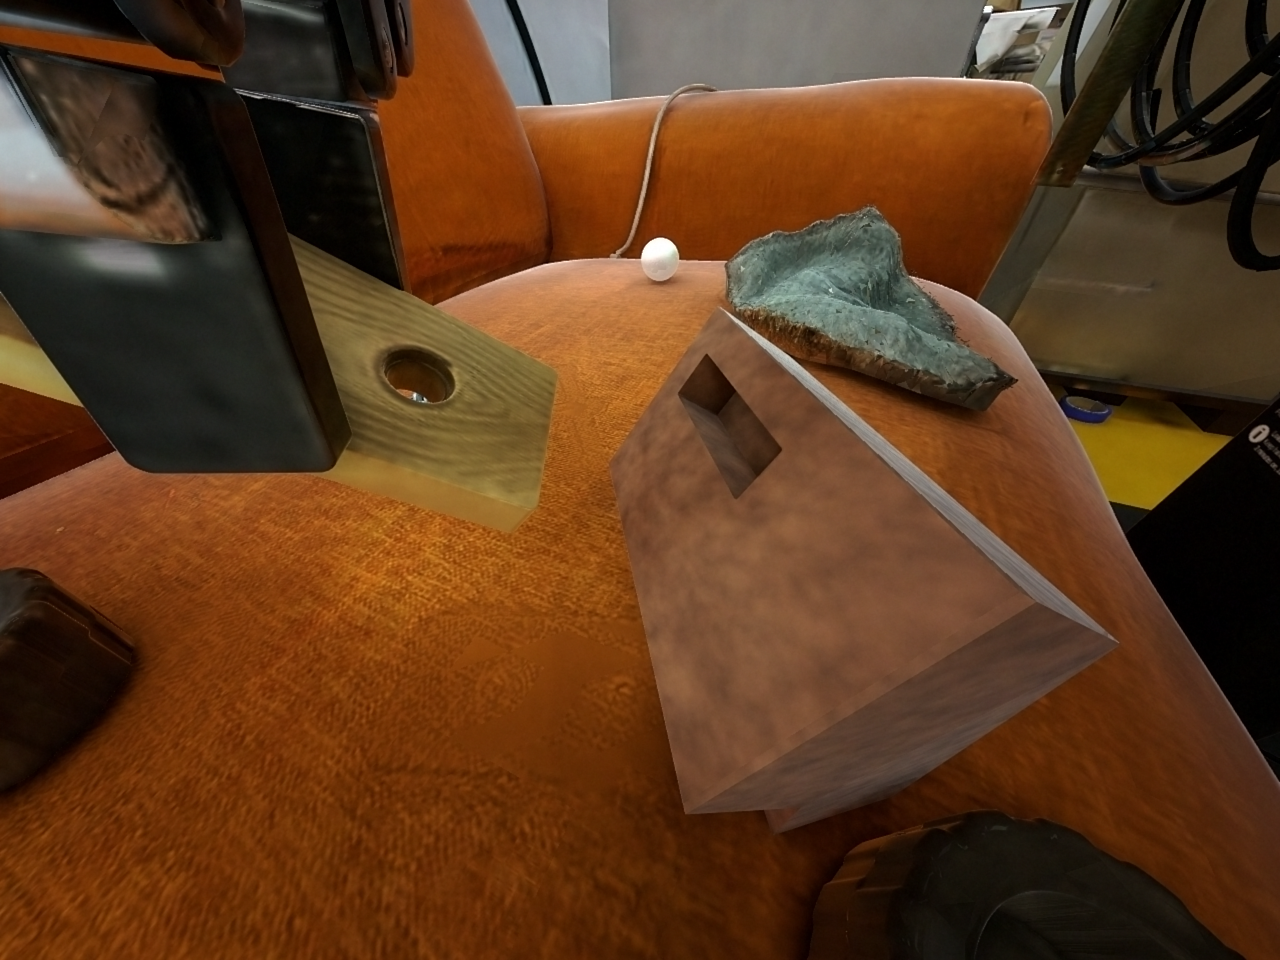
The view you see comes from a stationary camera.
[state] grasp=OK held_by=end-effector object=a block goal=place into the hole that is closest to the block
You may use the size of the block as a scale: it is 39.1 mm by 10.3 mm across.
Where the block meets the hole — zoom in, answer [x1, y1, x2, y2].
[260, 100, 950, 790]
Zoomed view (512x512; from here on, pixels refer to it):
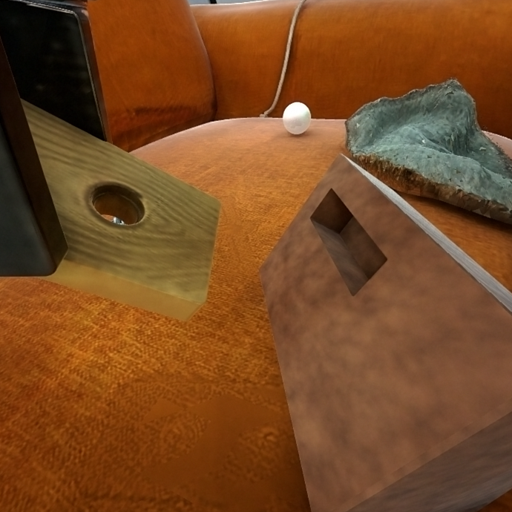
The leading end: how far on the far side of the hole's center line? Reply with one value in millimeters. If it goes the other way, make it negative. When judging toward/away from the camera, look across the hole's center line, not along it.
+15
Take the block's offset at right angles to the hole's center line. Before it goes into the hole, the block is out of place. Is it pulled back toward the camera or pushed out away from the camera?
Pushed out
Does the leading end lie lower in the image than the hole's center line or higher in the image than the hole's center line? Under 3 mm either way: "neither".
Lower
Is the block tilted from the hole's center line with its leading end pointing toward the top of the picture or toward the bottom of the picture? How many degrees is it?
Down, 1 degree
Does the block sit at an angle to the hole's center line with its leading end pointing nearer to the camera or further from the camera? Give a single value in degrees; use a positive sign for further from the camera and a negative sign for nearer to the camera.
+1
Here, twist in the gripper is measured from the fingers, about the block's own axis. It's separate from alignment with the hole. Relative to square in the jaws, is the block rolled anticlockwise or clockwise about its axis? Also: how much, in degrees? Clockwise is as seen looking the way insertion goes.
Clockwise, 18 degrees
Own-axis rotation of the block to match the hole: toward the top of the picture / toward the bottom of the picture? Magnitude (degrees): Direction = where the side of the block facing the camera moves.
Up, 17 degrees
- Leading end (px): (207, 256)
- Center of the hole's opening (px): (340, 234)
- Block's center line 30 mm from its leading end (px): (92, 208)
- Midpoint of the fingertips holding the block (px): (46, 208)
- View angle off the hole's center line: 56 degrees
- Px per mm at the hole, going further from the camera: 2.1
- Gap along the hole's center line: 28 mm
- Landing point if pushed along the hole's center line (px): (286, 287)
